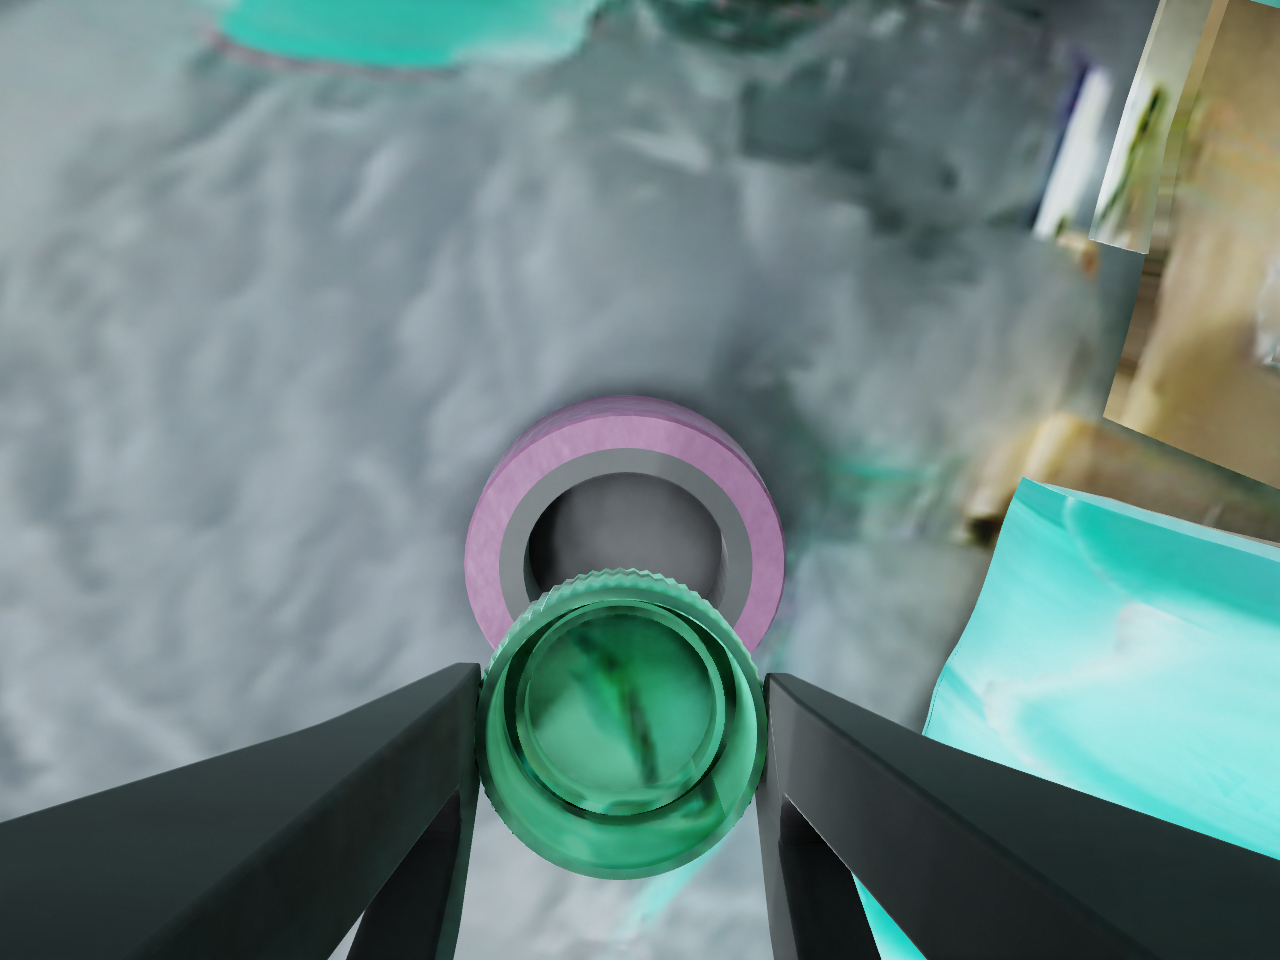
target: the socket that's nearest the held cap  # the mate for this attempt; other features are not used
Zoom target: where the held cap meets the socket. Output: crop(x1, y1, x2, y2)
crop(300, 420, 840, 960)
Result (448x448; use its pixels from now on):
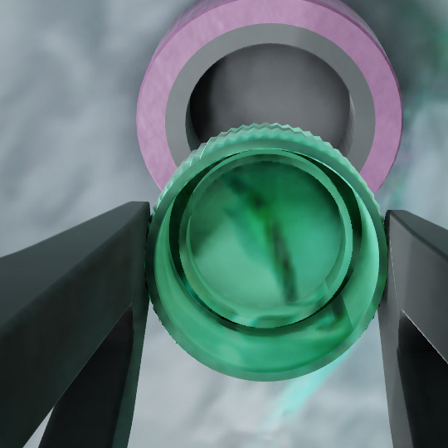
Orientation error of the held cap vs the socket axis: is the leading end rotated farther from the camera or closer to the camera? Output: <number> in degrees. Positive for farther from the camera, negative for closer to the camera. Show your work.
If it were straight, the held cap would be seen about 29° from end-on
It's seen about 13° from end-on
Its tail end leans 29 - 13 = 16° closer to the camera, so its leading end points farther from the camera
=> 16
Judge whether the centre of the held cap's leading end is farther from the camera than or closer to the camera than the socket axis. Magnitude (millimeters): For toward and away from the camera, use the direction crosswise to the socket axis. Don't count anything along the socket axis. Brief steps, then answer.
Leading end at x=265, y=229, socket at x=270, y=124
Gap along the axis ≈ 43.7 mm
Pushed straight in, it lands at x=264, y=119
Its miss has a component of 6.0 px closer to the camera
Scale that way ≈ 4.67 px/mm
Offset = 6.0 / 4.67 = 1.3 mm
=> 1.3 mm closer
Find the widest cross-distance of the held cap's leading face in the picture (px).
216
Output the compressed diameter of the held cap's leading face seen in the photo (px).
213
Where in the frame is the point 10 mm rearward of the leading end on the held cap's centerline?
x=266, y=246
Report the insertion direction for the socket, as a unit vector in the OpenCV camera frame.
[-0.03, -0.29, 0.96]
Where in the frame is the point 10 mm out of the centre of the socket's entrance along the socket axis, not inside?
x=271, y=144
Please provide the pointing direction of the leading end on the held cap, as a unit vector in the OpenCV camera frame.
[-0.03, -0.01, 1.00]
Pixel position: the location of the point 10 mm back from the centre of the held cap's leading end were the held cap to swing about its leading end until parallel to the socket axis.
x=266, y=266
